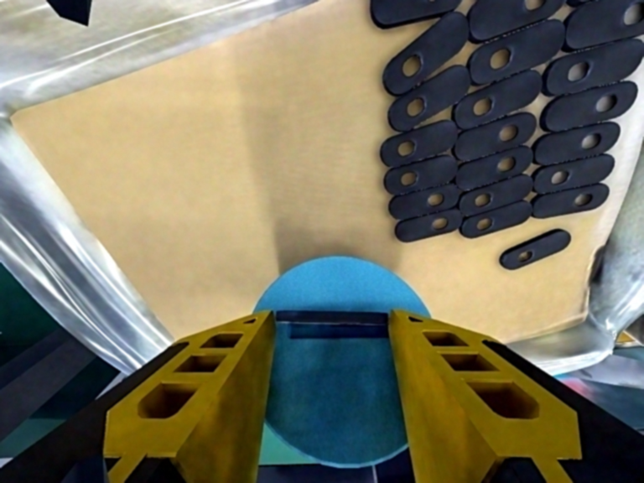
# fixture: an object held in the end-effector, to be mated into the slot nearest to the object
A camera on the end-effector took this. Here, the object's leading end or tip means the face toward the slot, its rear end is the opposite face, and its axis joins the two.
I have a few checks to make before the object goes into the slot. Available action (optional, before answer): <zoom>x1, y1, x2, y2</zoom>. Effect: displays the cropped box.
<zoom>230, 200, 440, 410</zoom>
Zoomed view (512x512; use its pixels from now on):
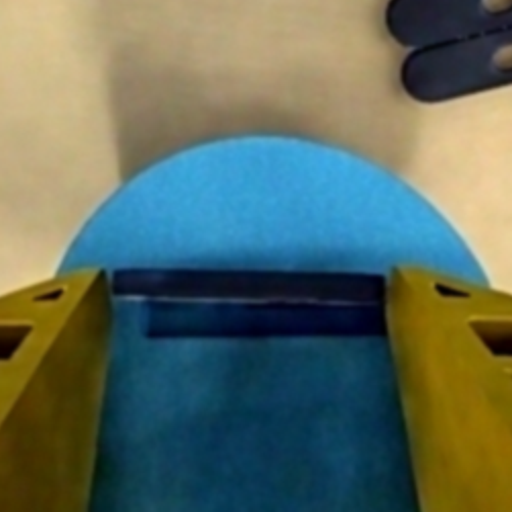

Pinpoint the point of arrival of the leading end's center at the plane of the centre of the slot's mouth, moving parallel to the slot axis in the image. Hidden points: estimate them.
(246, 310)

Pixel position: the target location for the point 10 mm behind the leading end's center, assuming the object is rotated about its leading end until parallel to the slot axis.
(246, 267)

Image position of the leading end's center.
(246, 290)

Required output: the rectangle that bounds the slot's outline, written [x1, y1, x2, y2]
[136, 286, 405, 337]

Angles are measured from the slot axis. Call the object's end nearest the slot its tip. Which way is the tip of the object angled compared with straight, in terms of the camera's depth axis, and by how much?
Away from the camera, 21°

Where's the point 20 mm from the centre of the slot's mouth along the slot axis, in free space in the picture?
(272, 268)

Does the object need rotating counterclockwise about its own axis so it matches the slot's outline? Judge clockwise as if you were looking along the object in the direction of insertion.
Yes

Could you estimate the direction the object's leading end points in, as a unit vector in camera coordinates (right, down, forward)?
[0.03, 0.39, 0.92]

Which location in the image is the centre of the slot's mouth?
(268, 311)

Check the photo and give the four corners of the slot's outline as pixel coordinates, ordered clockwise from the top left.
(142, 289), (394, 286), (405, 335), (136, 337)

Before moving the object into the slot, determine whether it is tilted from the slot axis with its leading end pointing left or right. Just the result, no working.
Left

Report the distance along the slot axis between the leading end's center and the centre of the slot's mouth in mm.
9.9 mm

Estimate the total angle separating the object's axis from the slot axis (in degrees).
21
